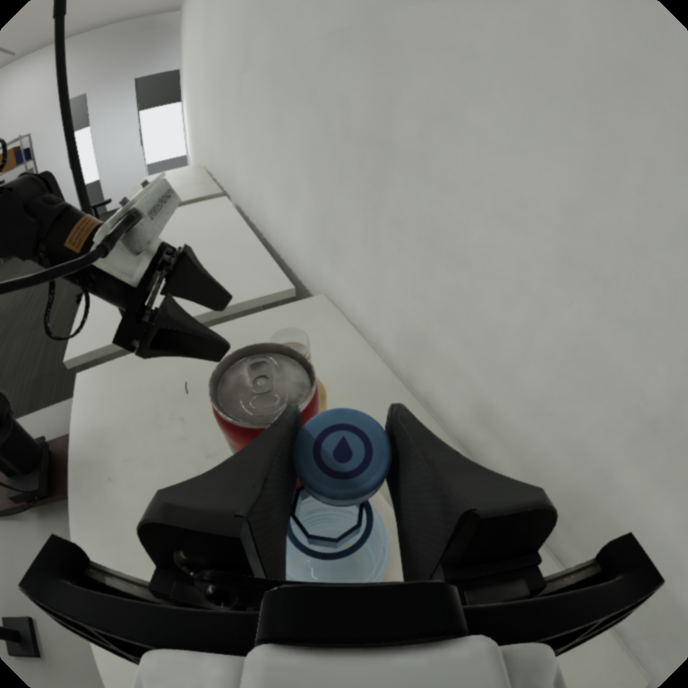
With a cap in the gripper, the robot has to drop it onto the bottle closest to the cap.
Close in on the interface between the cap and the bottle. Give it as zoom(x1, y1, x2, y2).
zoom(240, 330, 480, 570)
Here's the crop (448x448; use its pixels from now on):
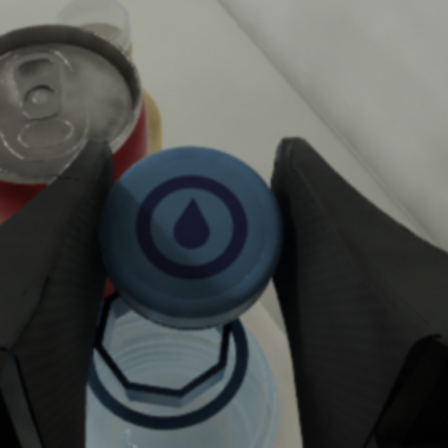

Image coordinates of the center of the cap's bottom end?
(189, 248)

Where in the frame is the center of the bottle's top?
(163, 332)

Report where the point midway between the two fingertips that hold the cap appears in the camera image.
(190, 192)

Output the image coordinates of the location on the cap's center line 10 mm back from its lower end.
(191, 232)

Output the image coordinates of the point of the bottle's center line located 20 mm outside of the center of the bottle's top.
(161, 290)

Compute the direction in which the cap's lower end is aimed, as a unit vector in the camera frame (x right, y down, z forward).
[-0.03, 0.60, 0.80]

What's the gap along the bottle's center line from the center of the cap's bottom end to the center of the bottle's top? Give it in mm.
6.3 mm

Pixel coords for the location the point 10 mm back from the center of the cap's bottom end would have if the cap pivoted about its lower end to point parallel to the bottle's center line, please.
(191, 221)

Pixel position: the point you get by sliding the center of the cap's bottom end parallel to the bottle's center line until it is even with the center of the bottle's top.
(189, 262)

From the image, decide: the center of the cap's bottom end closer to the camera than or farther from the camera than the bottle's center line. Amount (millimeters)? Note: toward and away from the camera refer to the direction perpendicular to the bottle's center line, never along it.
farther, 14.4 mm

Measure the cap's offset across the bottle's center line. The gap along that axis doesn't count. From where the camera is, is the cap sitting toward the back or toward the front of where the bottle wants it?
back

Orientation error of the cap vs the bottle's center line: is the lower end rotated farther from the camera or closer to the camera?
farther

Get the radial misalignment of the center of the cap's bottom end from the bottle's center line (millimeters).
15.2 mm
